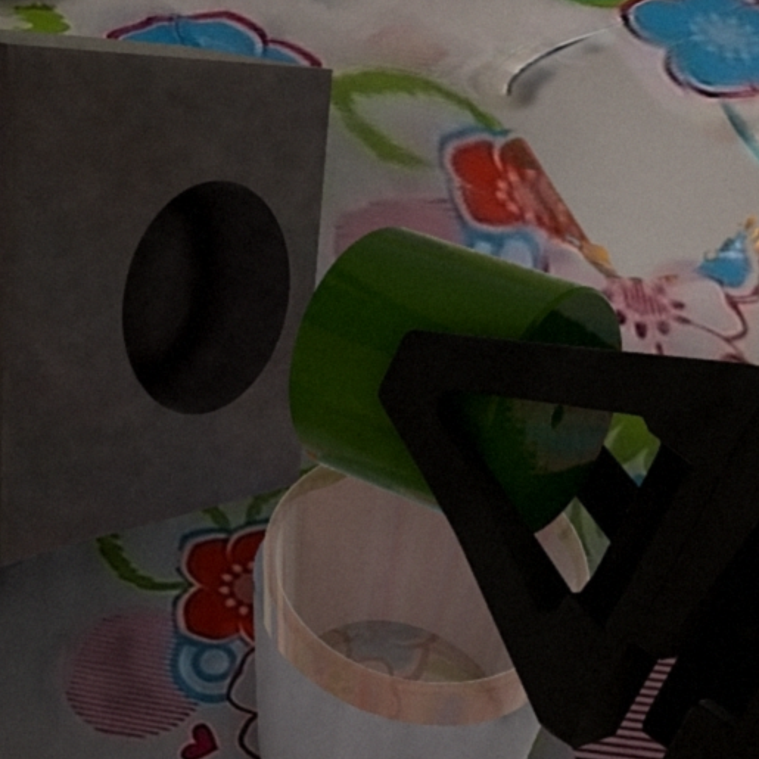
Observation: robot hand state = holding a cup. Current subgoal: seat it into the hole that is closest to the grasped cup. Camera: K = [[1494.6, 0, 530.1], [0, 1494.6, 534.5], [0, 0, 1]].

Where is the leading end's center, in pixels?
[371, 350]
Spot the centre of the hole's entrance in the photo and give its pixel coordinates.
[211, 300]
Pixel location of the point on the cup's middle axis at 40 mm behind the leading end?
[533, 408]
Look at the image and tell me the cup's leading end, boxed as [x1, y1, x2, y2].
[289, 226, 445, 469]
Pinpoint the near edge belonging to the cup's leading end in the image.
[298, 331]
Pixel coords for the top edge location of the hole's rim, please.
[239, 184]
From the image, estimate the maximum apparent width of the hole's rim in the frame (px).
237 px
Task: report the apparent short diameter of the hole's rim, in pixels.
163 px
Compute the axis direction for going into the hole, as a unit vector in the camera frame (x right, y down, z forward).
[-0.84, -0.27, 0.47]
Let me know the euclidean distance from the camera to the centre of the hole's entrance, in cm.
34.5 cm
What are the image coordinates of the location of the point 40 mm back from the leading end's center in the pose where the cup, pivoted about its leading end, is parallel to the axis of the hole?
[533, 394]
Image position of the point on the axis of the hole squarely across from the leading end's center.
[378, 344]
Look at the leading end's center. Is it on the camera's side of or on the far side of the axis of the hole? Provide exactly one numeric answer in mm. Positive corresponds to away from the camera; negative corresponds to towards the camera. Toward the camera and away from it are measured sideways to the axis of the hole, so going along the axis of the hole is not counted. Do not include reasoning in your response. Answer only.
-1.8
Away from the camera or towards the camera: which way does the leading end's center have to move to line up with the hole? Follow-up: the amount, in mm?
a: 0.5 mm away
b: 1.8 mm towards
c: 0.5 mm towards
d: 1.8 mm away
d
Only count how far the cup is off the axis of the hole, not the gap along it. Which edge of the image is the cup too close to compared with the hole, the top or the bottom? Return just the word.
bottom
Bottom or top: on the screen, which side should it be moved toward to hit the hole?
top
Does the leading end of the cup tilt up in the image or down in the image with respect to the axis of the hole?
Up
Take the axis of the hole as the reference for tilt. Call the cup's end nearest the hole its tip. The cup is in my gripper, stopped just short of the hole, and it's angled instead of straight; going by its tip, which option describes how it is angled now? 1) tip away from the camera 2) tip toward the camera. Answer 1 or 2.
2
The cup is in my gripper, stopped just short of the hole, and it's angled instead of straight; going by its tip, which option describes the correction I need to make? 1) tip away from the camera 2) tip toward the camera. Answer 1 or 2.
1
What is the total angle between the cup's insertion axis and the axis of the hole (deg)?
4°
